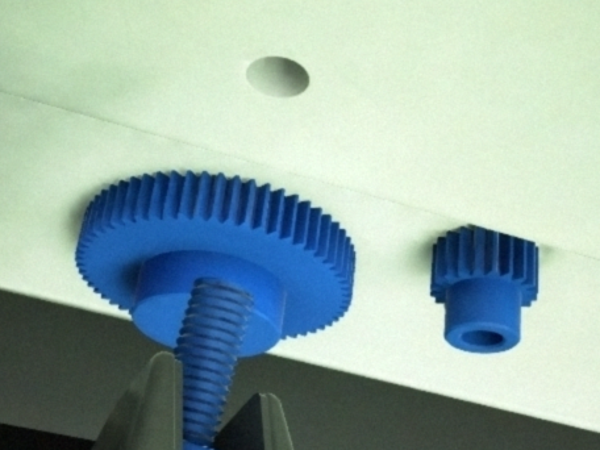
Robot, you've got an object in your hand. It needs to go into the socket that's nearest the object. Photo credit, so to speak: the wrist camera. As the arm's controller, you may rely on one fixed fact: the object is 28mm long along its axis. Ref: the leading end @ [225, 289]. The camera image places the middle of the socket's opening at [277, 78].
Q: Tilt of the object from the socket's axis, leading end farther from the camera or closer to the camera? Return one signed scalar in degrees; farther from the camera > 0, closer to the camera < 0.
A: -8
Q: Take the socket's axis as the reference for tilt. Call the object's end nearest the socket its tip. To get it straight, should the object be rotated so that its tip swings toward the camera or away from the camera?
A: Away from the camera
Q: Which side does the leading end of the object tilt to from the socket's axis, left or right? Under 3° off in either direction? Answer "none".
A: right
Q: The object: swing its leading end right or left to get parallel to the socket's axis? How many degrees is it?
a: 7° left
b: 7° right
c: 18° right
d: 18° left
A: a
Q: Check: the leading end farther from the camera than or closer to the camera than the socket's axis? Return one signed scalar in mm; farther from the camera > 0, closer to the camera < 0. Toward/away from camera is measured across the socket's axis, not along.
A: -3.0
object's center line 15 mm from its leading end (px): [191, 404]
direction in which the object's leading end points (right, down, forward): [0.26, -0.93, 0.27]
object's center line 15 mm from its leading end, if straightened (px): [206, 403]
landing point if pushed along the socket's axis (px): [262, 62]
